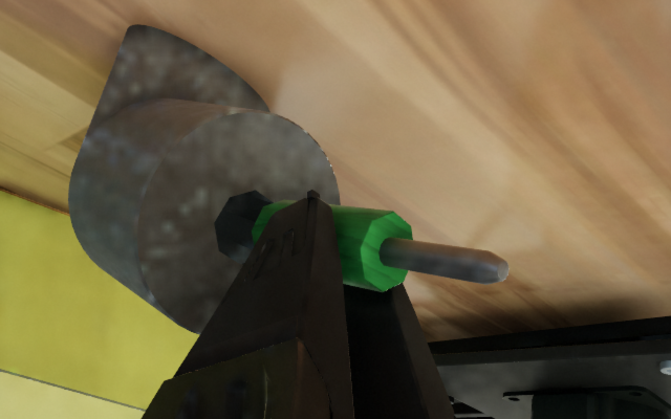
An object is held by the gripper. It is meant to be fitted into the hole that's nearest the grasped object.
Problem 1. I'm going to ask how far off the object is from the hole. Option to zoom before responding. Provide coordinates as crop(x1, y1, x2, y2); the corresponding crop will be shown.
crop(120, 69, 470, 419)
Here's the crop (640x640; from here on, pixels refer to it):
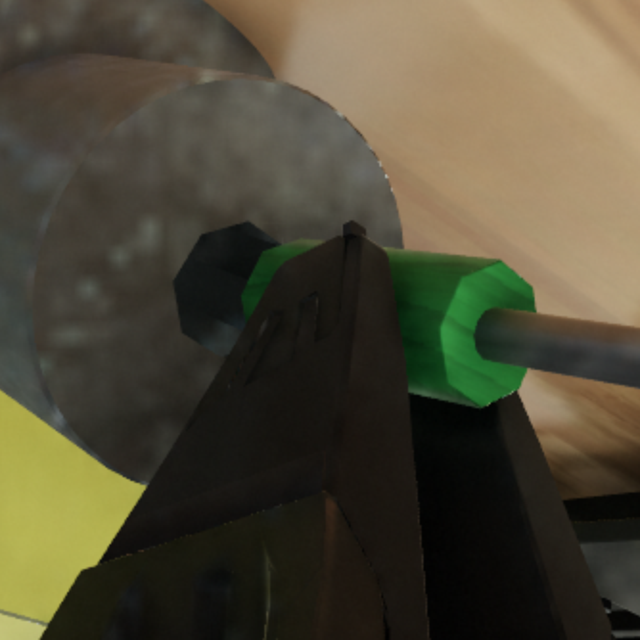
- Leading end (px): (290,301)
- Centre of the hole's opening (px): (234,289)
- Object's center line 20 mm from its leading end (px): (414,321)
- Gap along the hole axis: 6.2 mm
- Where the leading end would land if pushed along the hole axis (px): (262,290)
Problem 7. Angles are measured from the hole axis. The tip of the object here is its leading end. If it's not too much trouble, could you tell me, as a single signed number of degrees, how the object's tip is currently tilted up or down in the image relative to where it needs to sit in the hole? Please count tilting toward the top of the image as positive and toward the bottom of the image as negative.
-7°
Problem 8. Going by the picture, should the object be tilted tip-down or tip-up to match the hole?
tip-up
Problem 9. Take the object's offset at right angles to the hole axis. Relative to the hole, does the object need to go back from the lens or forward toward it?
Forward toward the lens, 3.4 mm.
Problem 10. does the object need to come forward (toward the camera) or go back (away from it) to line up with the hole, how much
forward, 3.4 mm
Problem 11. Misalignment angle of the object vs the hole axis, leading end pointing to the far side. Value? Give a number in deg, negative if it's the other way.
-4
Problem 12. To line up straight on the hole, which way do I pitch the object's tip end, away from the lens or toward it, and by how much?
Away from the lens, 4°
